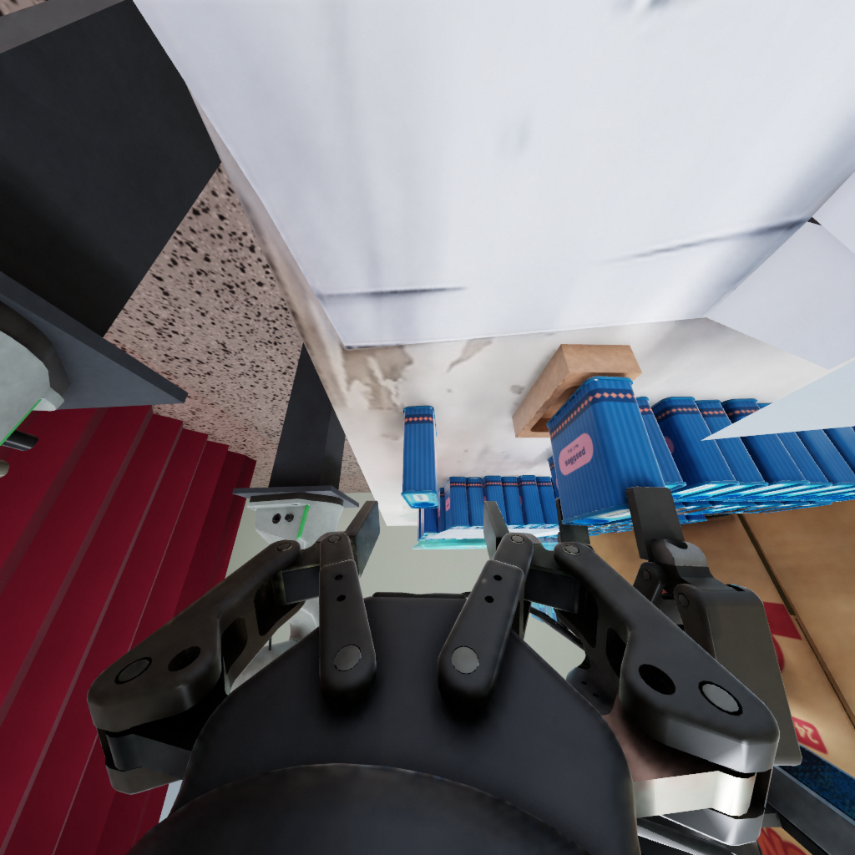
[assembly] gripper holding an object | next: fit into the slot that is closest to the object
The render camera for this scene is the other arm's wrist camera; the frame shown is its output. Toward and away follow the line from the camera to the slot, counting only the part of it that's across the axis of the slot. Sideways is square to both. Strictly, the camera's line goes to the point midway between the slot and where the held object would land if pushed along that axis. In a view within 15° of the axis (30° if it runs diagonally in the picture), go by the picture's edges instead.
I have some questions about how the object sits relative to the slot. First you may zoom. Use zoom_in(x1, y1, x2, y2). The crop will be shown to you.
zoom_in(430, 270, 710, 550)
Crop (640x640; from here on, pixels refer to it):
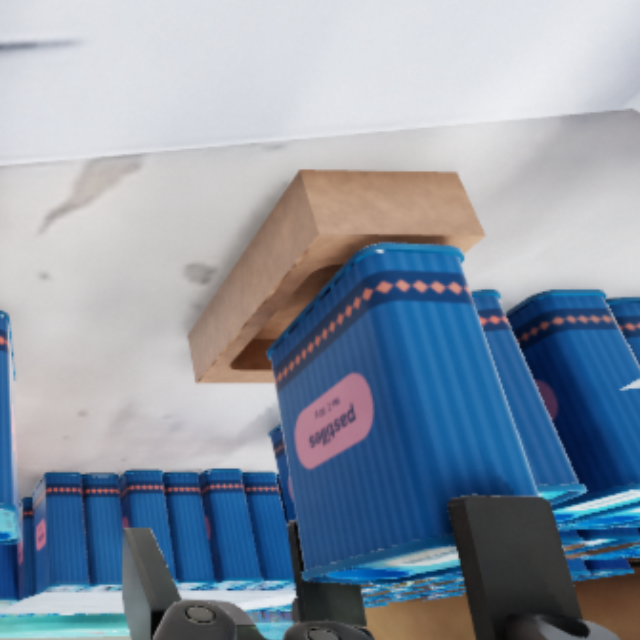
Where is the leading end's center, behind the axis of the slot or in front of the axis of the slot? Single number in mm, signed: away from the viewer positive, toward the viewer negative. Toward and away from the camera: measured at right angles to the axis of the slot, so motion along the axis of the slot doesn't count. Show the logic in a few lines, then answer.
Leading end at [349, 309], slot at [310, 325]
Gap along the axis ≈ 4.5 mm
Pushed straight in, it lands at [346, 299]
Its miss has a component of 16.7 px toward the viewer
Scale that way ≈ 1.11 px/mm
Offset = 16.7 / 1.11 = 15.0 mm
=> -15.0
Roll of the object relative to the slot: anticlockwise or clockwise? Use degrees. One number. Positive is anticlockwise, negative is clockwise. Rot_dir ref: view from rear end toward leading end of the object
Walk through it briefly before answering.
Across its leading end, its midline runs from [303, 307] to [395, 311]
Matched to the slot, that would run from [304, 306] to [395, 312]
So it's rolled about 2° anticlockwise
=> 2
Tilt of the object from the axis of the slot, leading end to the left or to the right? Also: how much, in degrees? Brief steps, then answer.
Leading end at [349, 309]
50 mm back along its center line: [379, 436]
If it were straight, that would be at [389, 436]
The difference has a component of 9.8 px to the left
At about 3.42 px/mm, that's 9.8 / 3.42 = 2.9 mm
Its rear end leans asin(2.9 / 50) = 3° that way, so its leading end points to the right
=> Right, 3 deg
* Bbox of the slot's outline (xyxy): [224, 263, 428, 370]
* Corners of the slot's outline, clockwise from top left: [318, 263], [428, 264], [304, 370], [224, 370]
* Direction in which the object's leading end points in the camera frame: [0.05, -0.90, 0.43]
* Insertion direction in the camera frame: [-0.02, -0.90, 0.44]
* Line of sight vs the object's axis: 62 deg
